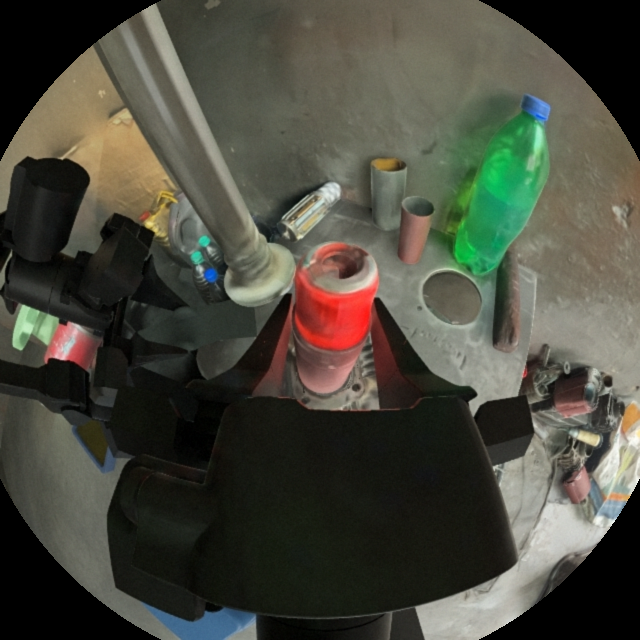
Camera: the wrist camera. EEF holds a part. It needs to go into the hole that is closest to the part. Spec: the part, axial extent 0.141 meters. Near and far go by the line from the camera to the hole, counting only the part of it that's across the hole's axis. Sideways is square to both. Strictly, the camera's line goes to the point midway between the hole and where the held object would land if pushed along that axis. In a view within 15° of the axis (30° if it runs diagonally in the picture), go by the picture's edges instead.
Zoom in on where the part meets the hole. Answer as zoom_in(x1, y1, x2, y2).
zoom_in(180, 250, 380, 450)
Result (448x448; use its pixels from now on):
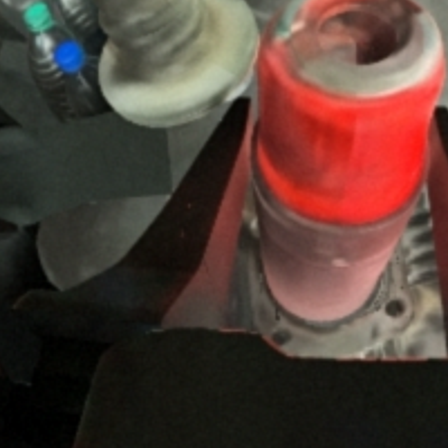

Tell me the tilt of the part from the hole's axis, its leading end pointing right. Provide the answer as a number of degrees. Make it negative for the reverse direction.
-12

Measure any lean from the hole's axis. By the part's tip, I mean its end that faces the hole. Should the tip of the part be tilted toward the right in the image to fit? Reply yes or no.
yes
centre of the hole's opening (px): (325, 272)
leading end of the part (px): (321, 266)
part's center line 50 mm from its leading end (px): (329, 219)
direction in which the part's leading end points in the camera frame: [-0.04, 0.50, 0.87]
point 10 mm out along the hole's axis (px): (322, 267)
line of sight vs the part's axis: 19°

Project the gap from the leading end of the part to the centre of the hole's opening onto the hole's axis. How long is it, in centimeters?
Can't tell exactly at this size: about 0.00 to 2.10 cm. A closer look would help.
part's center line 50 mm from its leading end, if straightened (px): (299, 230)
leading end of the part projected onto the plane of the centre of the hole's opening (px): (325, 273)
